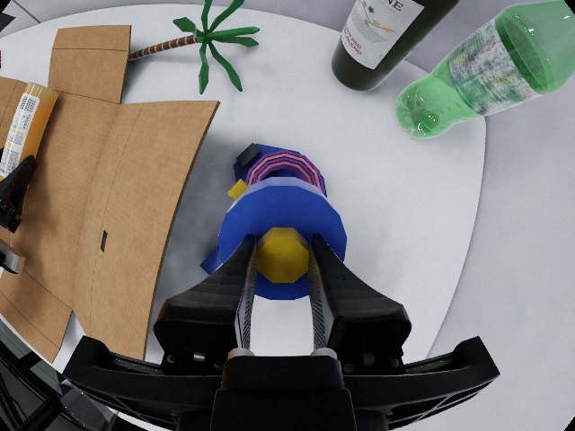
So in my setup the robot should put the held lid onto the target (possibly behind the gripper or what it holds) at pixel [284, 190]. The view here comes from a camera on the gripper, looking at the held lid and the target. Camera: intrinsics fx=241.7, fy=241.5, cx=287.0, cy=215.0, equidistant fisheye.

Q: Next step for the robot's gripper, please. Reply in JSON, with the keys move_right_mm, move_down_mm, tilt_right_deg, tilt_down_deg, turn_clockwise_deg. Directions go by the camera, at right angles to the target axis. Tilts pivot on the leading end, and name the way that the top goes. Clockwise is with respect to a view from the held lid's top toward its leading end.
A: {"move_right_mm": 3.1, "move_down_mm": -28.2, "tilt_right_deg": 3, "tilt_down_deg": -17, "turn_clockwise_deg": 0}
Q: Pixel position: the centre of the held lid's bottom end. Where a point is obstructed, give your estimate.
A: [282, 231]
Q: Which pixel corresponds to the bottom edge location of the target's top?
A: [284, 231]
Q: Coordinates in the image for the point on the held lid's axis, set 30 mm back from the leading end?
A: [282, 252]
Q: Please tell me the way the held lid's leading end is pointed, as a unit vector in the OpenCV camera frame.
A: [-0.02, -0.32, 0.95]
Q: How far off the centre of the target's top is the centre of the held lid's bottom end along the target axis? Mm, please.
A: Unclear from nearly end-on: about 13 to 33 mm. A side view would settle it.
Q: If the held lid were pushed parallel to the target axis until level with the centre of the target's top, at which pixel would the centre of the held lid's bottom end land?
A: [280, 227]
